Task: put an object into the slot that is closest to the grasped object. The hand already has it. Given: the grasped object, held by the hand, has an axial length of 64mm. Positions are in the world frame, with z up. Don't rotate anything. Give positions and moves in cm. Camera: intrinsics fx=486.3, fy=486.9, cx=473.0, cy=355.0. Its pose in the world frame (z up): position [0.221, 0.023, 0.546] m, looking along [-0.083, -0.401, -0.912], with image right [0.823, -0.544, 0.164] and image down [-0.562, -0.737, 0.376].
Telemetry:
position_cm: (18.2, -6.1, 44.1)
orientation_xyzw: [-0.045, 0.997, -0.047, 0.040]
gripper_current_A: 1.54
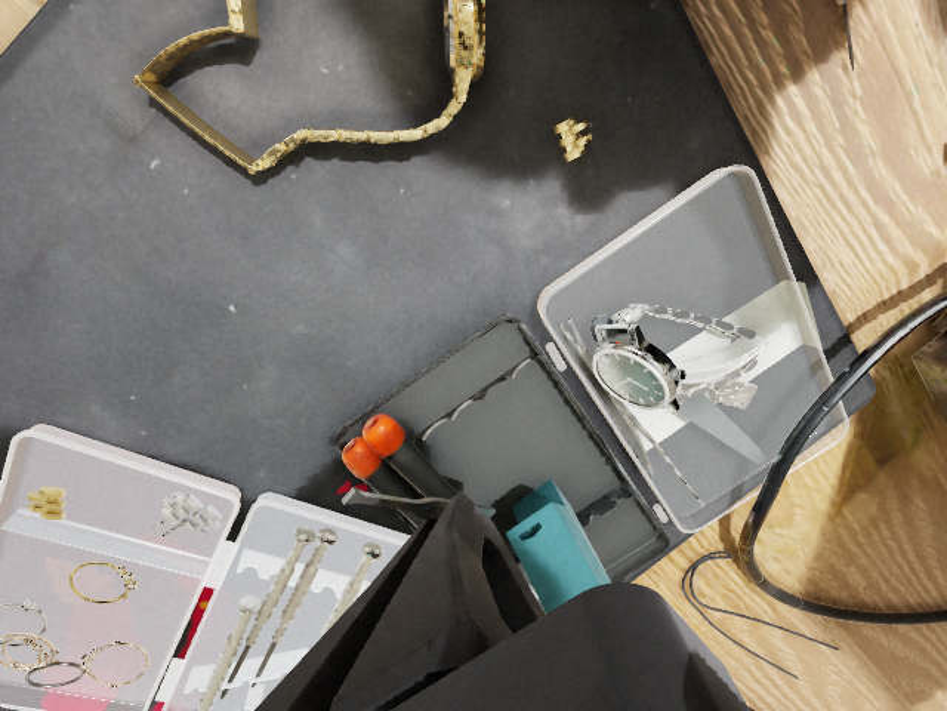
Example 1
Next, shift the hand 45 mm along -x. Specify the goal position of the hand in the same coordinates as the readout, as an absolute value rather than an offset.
(13.7, -6.1, 44.1)
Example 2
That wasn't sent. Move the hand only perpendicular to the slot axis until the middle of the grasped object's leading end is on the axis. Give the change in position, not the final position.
(0.5, -0.3, 0.6)
